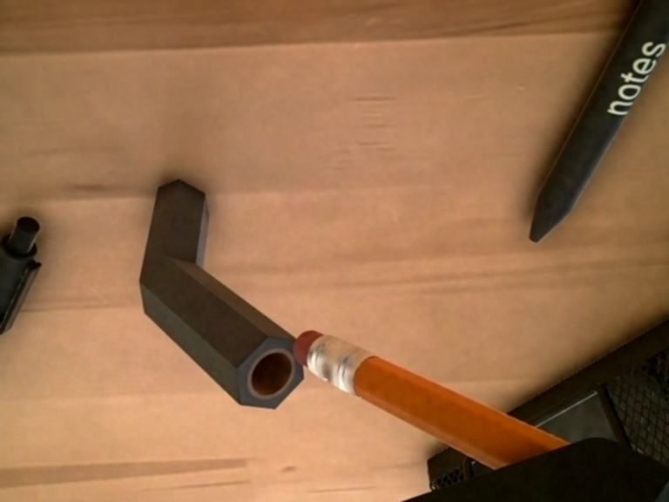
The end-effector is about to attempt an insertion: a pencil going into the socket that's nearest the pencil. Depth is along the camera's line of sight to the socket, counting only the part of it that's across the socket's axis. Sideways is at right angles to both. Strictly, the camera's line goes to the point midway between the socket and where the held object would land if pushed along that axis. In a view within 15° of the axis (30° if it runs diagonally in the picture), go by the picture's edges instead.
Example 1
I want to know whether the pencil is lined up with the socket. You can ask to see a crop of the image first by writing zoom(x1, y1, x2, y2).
zoom(230, 230, 460, 460)
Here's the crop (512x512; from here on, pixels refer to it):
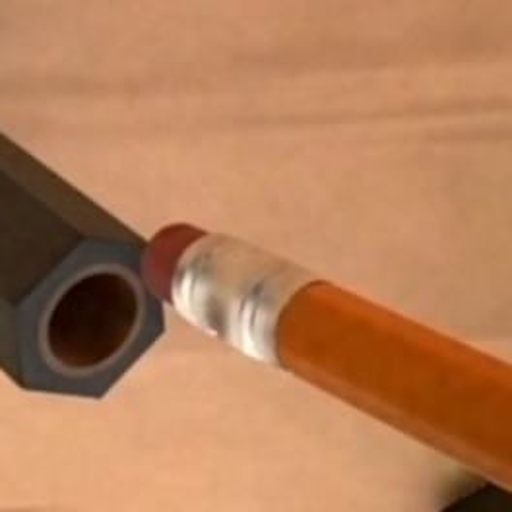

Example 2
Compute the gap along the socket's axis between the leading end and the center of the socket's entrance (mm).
7 mm

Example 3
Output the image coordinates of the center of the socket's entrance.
(93,320)

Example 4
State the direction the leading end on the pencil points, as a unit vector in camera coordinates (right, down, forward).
[-0.62, -0.20, 0.76]

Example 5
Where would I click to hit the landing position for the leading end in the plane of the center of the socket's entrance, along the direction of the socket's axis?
(125,225)

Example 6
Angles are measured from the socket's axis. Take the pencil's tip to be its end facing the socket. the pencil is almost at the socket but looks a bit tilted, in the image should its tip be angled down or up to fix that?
its tip should be angled up.

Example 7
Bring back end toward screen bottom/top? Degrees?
Toward screen bottom, 7°

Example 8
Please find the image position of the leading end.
(169,258)

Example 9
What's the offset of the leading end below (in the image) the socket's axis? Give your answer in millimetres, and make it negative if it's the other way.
-8

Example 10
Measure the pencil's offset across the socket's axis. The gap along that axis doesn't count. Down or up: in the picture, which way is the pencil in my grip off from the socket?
up

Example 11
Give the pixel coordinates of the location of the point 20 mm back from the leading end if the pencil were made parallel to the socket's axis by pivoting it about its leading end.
(313,365)
